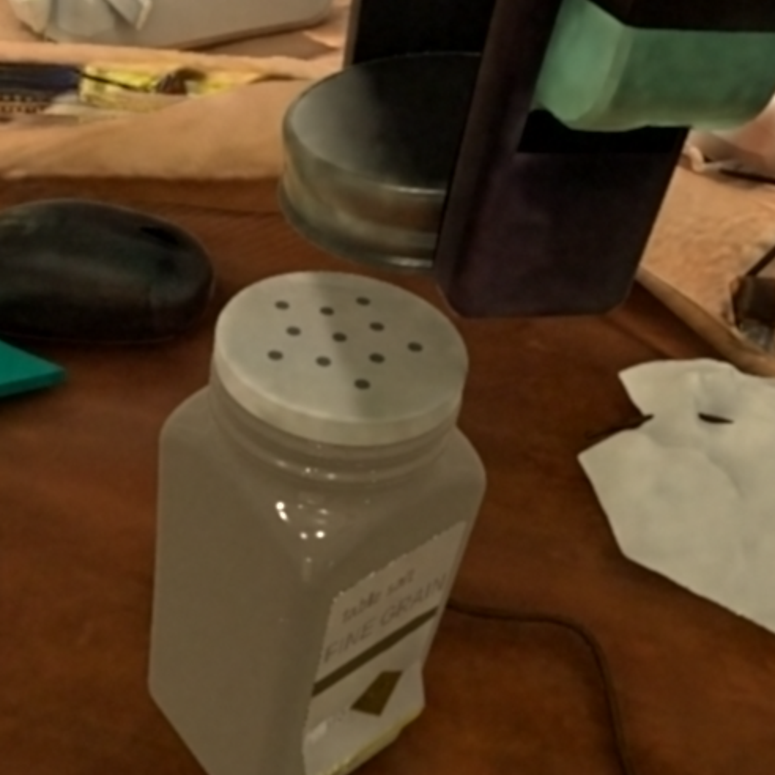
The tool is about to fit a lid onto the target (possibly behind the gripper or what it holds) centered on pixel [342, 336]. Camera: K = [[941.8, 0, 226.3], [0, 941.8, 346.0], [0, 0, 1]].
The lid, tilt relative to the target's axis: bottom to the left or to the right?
right

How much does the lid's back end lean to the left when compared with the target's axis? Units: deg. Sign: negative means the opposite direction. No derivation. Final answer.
8

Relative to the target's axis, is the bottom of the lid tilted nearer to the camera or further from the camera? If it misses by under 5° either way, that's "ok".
ok

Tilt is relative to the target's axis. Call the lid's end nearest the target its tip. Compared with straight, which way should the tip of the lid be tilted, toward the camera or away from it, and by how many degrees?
Toward the camera, 3°
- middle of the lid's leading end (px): [442, 189]
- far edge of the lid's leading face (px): [451, 118]
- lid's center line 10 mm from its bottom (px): [447, 120]
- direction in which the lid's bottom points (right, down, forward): [0.08, 0.79, 0.61]
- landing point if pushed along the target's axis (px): [406, 347]
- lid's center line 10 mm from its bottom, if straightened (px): [458, 120]
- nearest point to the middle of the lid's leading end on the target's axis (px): [370, 177]
